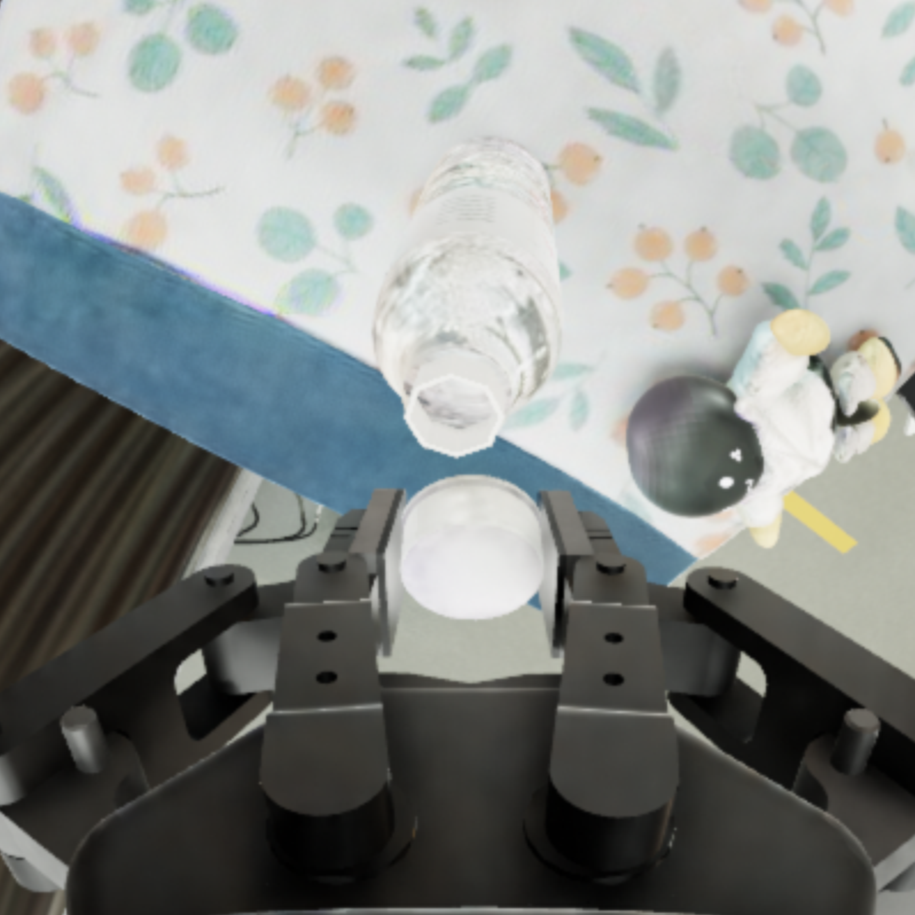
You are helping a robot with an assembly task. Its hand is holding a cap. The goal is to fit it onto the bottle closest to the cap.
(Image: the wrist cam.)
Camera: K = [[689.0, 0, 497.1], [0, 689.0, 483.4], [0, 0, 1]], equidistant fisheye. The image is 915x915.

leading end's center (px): (471, 529)
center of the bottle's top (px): (453, 417)
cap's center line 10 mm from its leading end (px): (471, 562)
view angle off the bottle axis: 35°
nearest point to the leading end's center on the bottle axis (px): (440, 509)
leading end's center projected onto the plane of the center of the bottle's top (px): (480, 435)
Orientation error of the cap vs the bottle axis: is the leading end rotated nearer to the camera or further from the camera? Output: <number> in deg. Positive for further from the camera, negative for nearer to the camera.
0
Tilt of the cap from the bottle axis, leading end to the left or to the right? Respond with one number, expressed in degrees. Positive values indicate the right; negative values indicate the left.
-3
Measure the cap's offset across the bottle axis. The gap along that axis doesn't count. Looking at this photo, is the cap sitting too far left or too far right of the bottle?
It's sitting too far right.
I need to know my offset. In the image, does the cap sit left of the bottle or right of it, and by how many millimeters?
Right of it, 7 mm
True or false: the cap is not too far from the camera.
False
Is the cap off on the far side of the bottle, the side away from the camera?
Yes
